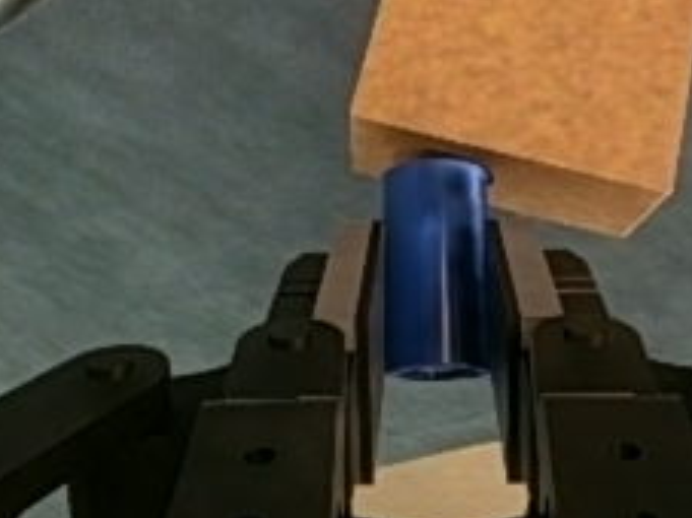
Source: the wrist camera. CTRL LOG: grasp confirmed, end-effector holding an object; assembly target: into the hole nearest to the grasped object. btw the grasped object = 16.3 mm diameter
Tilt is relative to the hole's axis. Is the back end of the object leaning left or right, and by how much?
Right, 15°
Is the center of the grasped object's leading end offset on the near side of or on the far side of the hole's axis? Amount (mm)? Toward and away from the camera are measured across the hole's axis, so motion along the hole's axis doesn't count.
near side, 9.1 mm
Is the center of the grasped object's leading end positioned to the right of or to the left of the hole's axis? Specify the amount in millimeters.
left, 1.1 mm
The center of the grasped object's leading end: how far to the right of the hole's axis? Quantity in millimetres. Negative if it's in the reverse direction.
-1.1
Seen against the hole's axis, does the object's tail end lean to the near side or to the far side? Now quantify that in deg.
near side, 2°
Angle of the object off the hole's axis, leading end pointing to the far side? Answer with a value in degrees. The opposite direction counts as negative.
2
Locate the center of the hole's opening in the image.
[442, 168]
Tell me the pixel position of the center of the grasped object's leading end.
[433, 175]
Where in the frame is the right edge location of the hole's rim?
[493, 181]
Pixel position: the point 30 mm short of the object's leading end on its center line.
[438, 373]
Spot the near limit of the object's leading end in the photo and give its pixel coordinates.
[436, 158]
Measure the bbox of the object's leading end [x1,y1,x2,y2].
[380, 158, 485, 191]
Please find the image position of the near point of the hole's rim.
[446, 152]
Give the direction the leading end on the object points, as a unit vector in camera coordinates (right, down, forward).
[-0.02, -0.93, 0.36]
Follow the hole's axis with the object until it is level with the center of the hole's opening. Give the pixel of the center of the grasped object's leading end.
[439, 149]
